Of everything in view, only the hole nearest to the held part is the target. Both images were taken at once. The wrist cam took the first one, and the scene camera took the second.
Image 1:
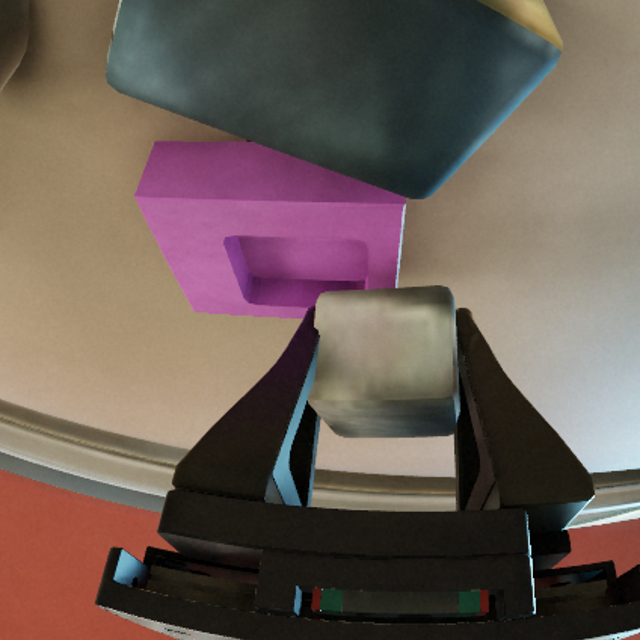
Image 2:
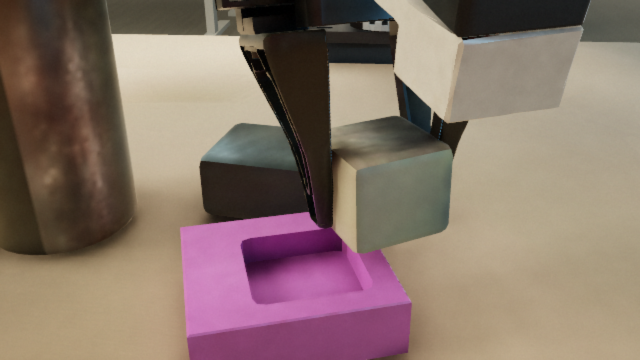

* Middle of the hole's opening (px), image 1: (300, 276)
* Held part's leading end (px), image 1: (391, 315)
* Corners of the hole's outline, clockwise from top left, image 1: (220, 234), (368, 239), (367, 309), (246, 304)
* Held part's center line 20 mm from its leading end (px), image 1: (390, 375)
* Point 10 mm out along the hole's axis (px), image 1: (297, 302)
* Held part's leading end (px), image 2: (378, 221)
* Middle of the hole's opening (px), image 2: (303, 262)
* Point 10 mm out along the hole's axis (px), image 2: (303, 240)
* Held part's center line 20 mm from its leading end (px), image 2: (379, 175)
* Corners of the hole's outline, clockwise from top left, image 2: (239, 239), (344, 226), (376, 288), (253, 306)
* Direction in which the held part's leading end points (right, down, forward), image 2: [0.03, 0.90, 0.44]
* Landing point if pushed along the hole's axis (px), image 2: (377, 251)
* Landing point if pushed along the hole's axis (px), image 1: (391, 278)
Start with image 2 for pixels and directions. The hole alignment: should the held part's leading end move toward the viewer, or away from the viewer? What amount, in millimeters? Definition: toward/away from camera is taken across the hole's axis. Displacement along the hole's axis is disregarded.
Toward, 8.2 mm
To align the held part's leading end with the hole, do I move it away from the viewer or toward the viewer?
Toward
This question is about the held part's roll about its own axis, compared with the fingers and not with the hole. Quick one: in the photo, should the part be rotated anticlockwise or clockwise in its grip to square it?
It should be rotated clockwise in its grip.
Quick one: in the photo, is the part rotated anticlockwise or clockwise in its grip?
It's rotated anticlockwise in its grip.
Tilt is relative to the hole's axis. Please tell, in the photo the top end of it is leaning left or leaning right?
left
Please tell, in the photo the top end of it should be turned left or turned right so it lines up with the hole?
right
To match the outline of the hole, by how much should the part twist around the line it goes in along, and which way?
Clockwise, 10.4°.
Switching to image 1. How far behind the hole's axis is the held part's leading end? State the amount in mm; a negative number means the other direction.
-1.9
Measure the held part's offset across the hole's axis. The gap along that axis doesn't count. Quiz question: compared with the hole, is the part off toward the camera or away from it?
Toward it
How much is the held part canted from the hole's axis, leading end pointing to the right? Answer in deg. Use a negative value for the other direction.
1.6
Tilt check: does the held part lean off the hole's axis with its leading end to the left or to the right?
Right
